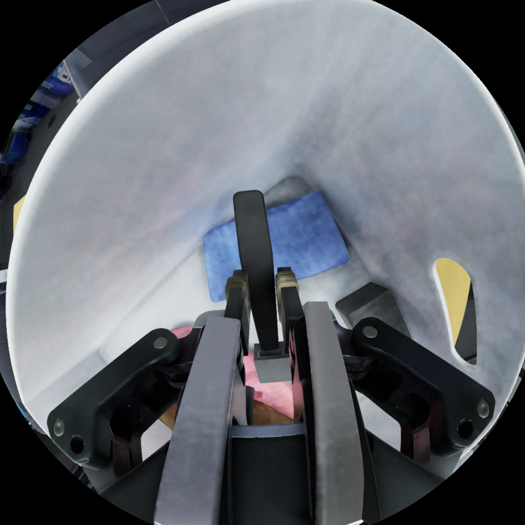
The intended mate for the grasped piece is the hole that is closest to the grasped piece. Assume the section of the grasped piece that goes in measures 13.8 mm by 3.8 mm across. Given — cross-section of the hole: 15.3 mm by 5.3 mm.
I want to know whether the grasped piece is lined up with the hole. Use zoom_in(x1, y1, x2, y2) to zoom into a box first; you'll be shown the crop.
zoom_in(220, 290, 320, 390)
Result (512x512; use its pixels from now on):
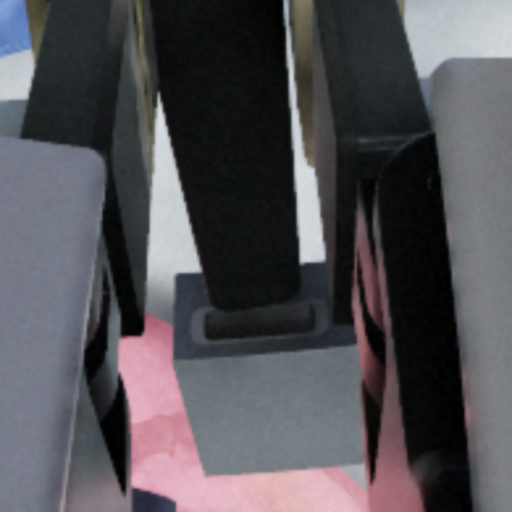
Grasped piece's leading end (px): (257, 300)
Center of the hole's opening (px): (259, 321)
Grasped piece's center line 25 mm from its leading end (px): (240, 181)
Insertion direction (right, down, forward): [0.11, 0.88, 0.47]
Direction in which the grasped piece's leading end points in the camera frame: [0.11, 0.87, 0.48]
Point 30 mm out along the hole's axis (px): (237, 175)
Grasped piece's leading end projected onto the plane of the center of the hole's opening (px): (258, 307)
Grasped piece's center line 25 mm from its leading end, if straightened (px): (239, 179)
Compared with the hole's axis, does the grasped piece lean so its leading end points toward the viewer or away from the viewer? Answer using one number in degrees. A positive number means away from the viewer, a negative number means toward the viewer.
1
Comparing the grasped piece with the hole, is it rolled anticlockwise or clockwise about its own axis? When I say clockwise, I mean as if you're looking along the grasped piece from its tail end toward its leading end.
Anticlockwise
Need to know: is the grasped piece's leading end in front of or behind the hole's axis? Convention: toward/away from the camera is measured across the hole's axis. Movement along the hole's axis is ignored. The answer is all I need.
Behind
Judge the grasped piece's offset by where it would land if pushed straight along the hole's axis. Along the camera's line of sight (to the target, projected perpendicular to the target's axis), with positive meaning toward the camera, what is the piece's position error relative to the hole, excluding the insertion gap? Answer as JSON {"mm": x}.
{"mm": -2.5}
